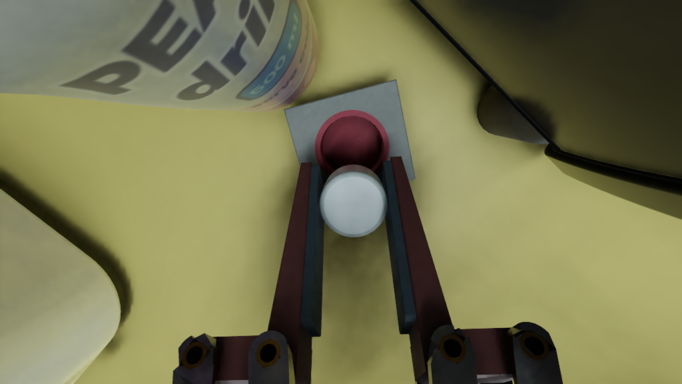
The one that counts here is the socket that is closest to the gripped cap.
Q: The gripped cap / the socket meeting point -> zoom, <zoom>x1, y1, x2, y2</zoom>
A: <zoom>260, 80, 490, 310</zoom>
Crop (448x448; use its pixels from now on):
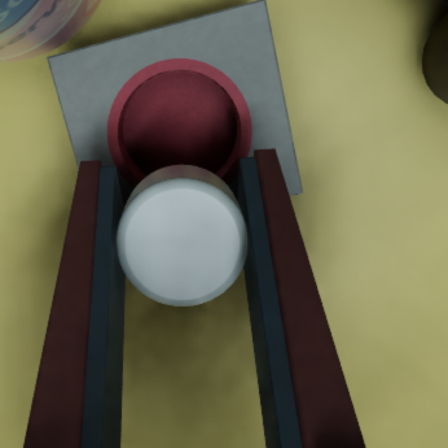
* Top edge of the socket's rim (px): (179, 69)
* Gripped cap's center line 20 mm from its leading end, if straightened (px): (181, 248)
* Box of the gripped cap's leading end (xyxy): [123, 164, 240, 278]
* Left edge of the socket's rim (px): (117, 133)
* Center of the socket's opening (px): (179, 133)
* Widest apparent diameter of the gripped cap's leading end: 117 px
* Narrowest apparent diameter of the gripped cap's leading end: 114 px
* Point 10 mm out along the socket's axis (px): (178, 137)
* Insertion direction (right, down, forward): [0.05, -0.23, 0.97]
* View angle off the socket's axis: 5 degrees
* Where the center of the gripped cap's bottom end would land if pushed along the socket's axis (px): (182, 206)

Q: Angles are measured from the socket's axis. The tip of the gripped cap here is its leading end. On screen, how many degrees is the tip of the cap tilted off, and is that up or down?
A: 2°, down
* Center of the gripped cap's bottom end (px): (182, 222)

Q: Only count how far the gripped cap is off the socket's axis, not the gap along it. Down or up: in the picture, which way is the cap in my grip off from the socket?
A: down

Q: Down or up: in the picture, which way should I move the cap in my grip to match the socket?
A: up
